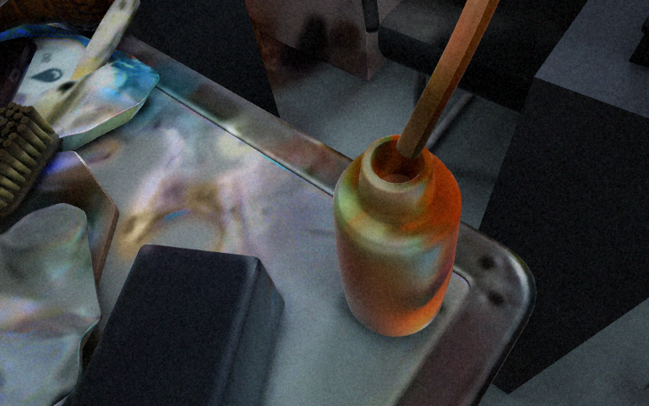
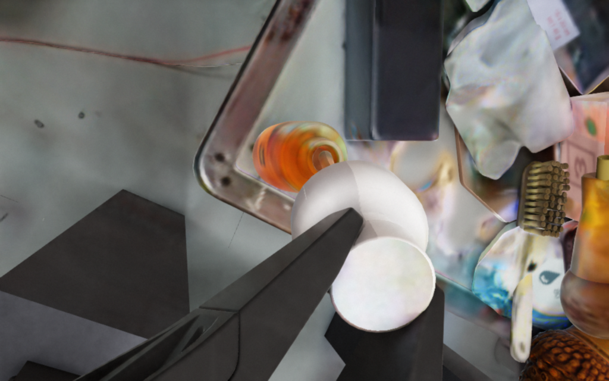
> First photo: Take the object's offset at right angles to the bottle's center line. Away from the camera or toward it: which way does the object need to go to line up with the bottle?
away
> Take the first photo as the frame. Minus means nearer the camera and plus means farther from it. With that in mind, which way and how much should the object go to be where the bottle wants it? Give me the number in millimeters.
+1.7 mm
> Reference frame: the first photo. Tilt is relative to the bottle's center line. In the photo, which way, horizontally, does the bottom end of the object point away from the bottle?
Left
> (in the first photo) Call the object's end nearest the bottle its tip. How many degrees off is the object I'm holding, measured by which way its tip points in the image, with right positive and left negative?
-14°
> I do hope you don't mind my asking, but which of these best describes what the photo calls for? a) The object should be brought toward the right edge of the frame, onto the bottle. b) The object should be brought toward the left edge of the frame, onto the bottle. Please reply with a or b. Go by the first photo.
b
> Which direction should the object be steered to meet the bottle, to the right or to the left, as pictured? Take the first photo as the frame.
It should be steered to the left.
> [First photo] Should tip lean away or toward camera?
away
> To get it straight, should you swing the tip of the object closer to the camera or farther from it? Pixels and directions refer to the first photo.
farther
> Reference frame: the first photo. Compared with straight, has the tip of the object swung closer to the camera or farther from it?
closer
